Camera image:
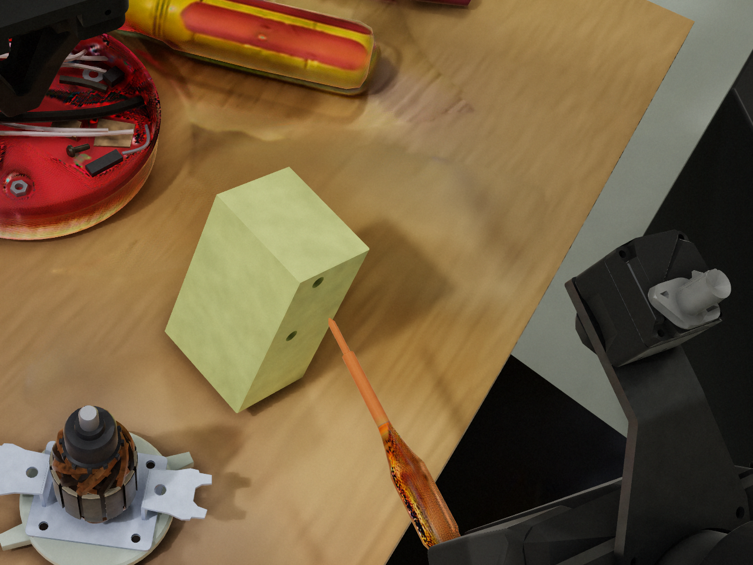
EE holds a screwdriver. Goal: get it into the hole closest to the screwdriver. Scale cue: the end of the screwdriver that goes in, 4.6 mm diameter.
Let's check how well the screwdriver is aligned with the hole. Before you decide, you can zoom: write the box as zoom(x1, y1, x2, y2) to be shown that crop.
zoom(230, 240, 410, 420)
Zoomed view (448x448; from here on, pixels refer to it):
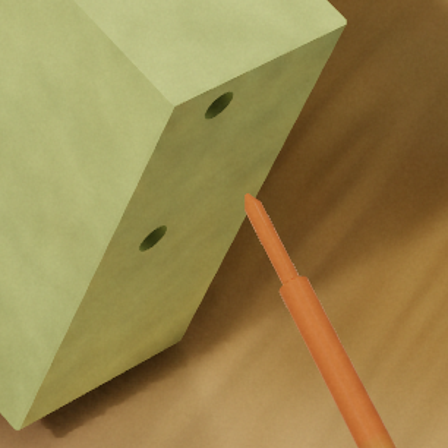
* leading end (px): (246, 194)
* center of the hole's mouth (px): (219, 105)
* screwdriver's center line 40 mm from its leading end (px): (372, 440)
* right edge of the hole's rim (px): (232, 92)
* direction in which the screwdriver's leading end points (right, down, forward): [-0.44, -0.83, 0.33]
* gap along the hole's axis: 11.4 mm
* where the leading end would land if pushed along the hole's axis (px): (194, 139)
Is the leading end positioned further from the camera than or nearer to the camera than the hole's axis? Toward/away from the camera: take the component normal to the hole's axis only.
further
